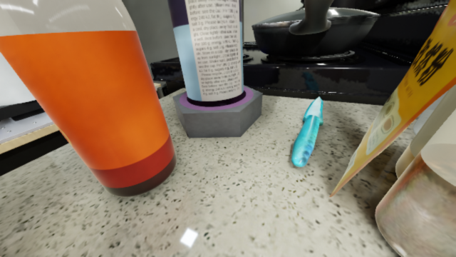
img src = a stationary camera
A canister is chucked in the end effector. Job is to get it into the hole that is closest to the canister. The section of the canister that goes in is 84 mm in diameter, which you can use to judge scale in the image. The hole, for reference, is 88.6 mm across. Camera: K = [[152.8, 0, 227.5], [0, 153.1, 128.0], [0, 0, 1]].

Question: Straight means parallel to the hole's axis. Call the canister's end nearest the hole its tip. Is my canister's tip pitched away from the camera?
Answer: No.

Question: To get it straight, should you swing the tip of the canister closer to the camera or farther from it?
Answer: farther
